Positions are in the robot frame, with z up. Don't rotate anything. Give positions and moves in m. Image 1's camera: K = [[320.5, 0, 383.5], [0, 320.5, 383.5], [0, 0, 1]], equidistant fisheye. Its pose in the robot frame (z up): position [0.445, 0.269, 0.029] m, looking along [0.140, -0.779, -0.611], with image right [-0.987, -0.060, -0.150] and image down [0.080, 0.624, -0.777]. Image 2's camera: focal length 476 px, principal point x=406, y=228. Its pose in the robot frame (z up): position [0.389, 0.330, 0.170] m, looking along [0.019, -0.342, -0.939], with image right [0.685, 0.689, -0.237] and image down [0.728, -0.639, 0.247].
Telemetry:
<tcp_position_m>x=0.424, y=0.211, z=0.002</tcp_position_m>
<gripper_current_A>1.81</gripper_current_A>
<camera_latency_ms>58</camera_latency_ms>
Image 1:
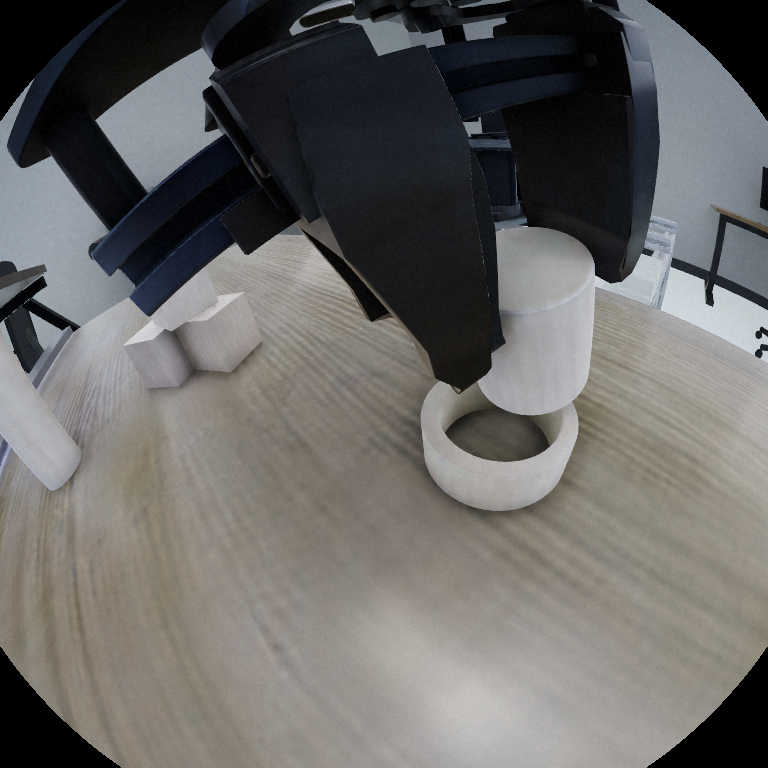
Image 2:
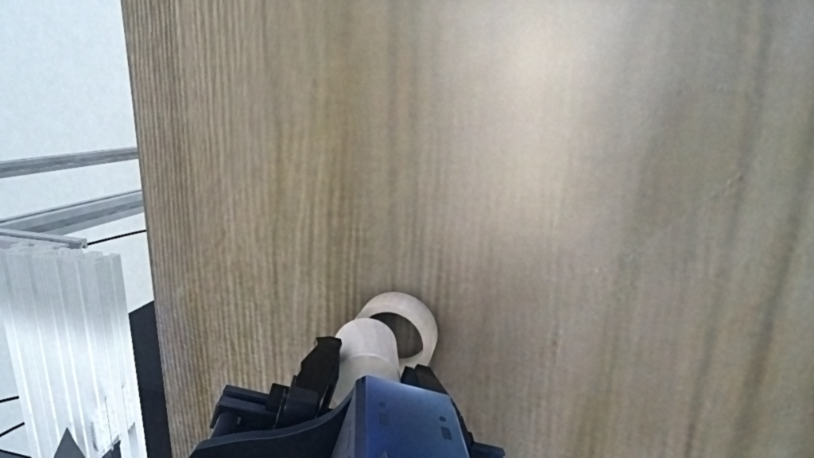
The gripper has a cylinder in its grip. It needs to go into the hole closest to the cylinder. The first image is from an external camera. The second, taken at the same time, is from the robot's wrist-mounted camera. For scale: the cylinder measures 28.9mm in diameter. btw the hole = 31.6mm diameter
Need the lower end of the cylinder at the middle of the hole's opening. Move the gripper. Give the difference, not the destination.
x=0.008, y=0.005, z=-0.010
